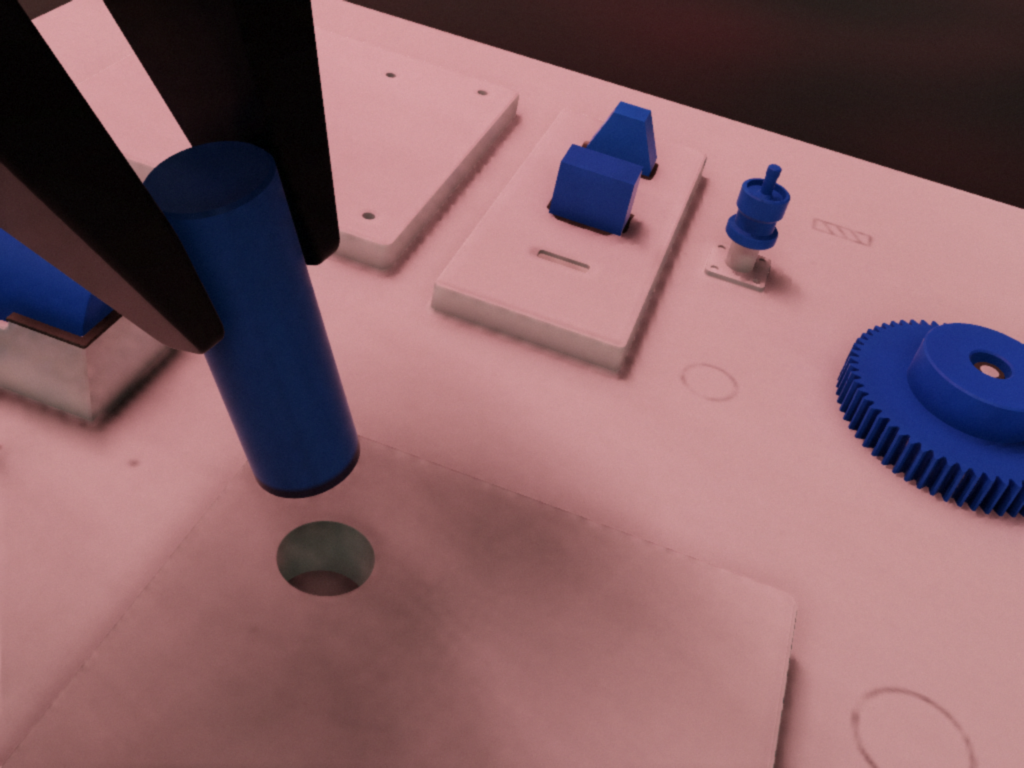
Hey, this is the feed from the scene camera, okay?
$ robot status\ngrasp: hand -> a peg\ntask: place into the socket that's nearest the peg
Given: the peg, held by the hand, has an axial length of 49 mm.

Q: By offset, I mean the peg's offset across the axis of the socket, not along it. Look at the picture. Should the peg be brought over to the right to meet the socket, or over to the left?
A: right
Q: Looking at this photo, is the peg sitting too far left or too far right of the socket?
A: It's sitting too far left.
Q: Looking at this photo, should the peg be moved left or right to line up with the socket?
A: It should be moved right.
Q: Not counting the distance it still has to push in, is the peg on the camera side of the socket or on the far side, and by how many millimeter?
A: On the camera side, 9.6 mm.
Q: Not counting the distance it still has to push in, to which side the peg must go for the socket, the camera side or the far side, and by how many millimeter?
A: To the far side, 9.6 mm.
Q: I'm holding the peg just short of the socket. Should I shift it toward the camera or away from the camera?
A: I should shift it away from the camera.
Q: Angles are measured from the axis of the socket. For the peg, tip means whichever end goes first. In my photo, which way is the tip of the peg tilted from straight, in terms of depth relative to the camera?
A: Away from the camera
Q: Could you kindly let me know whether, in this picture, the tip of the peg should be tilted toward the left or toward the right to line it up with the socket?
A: The tip should be tilted toward the left.
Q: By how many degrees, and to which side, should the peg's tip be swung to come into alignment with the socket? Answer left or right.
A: 16 degrees, left
